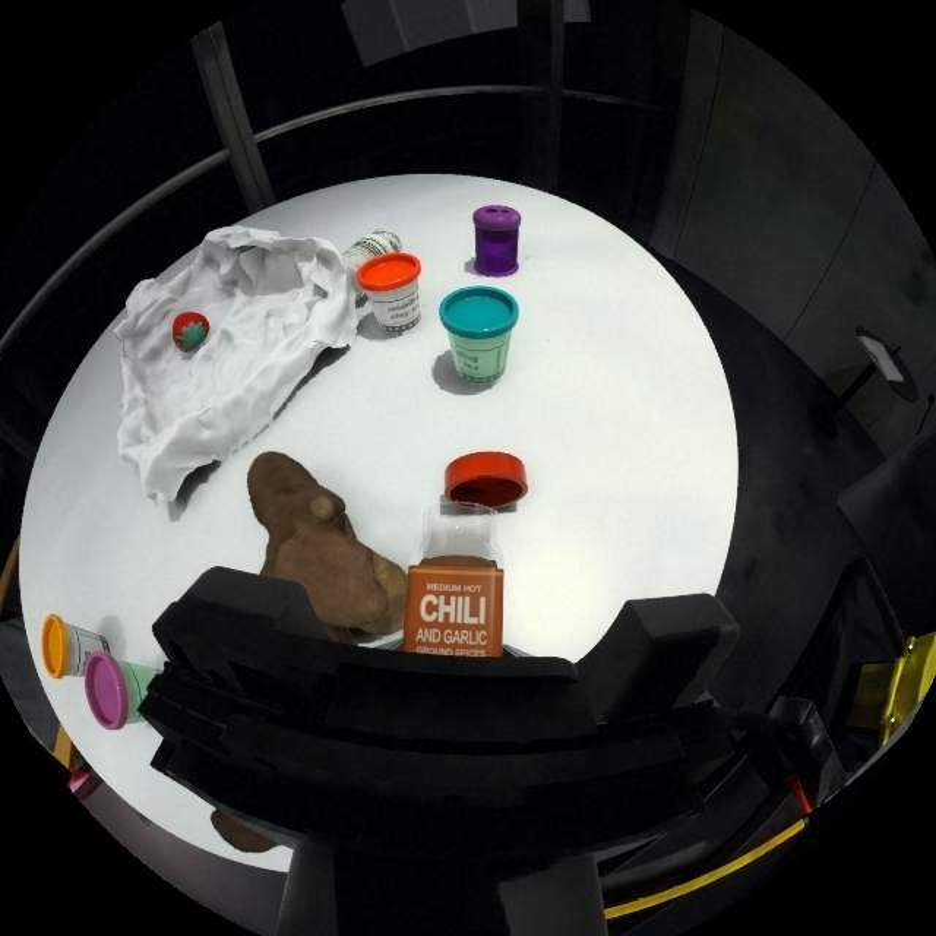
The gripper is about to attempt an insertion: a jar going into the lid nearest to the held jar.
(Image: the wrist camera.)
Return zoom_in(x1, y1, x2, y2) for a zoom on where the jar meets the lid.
zoom_in(370, 480, 610, 720)
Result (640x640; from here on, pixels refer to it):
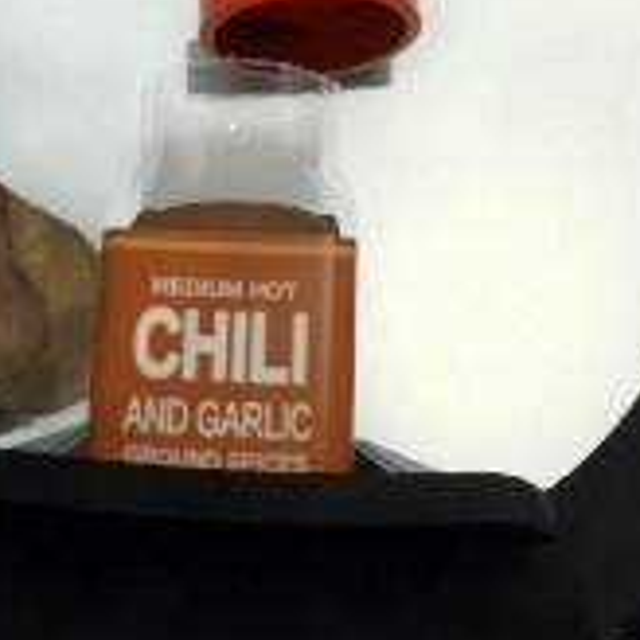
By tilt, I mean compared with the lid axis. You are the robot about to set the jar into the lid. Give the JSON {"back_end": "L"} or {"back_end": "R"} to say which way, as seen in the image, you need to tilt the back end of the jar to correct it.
{"back_end": "R"}
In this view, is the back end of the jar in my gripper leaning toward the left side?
Yes
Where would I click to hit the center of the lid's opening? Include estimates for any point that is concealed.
(310, 37)
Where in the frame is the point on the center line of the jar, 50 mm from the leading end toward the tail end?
(229, 359)
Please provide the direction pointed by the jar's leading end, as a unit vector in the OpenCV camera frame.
[0.04, -0.89, 0.46]
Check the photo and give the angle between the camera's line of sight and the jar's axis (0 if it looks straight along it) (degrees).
71 degrees
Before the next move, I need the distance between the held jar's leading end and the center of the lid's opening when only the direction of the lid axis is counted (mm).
11.5 mm
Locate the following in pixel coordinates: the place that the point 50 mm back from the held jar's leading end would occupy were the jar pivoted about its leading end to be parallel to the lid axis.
(252, 359)
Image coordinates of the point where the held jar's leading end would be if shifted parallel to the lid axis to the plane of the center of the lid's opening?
(240, 39)
